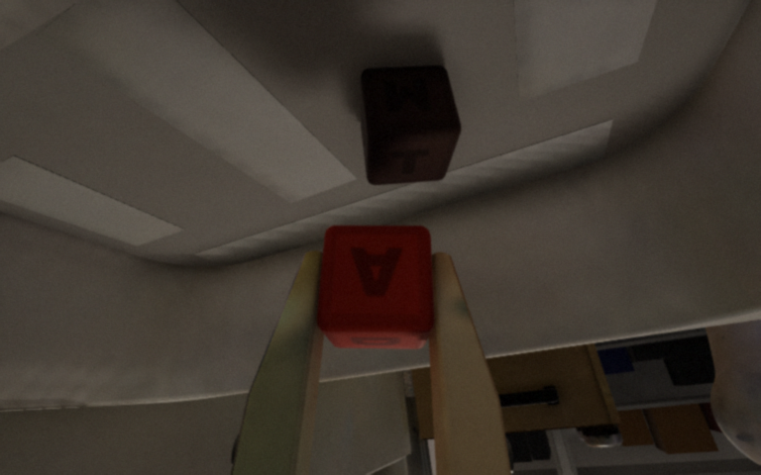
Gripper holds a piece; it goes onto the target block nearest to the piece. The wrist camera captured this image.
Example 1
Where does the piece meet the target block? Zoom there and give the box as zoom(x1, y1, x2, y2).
zoom(230, 120, 520, 410)
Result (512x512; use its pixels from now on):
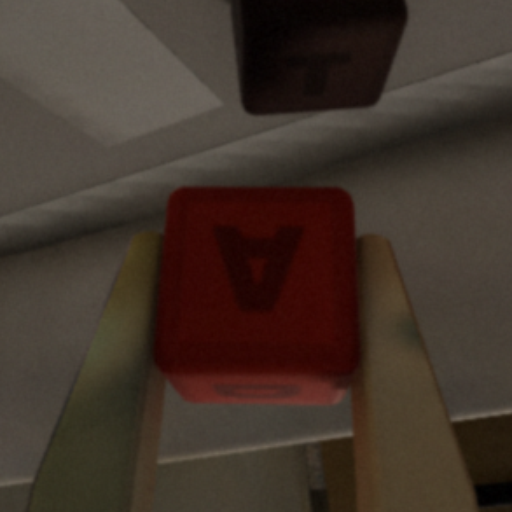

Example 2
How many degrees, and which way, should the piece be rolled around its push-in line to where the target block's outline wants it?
4° clockwise.

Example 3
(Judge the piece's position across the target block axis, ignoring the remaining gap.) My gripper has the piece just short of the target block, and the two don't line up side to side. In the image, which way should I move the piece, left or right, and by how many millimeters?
Right, 16.6 mm

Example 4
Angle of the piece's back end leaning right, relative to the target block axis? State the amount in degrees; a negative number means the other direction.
-7

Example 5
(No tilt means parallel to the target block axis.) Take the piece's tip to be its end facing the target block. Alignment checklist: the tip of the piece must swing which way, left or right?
left

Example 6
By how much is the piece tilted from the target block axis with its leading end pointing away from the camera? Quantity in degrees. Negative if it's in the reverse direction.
2

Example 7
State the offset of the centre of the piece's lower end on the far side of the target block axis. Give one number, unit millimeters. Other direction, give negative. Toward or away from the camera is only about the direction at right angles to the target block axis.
1.8

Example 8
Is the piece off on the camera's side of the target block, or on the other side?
the other side

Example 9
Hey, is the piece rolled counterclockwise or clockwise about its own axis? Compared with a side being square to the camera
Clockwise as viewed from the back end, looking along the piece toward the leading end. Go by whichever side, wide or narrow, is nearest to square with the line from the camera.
Counterclockwise
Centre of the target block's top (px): (320, 74)
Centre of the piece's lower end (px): (262, 219)
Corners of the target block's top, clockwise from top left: (249, 30), (409, 20), (377, 110), (246, 119)
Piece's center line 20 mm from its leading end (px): (260, 314)
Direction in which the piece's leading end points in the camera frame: [0.02, -0.90, 0.44]
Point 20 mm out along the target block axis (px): (334, 153)
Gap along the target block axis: 31.7 mm
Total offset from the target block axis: 16.7 mm
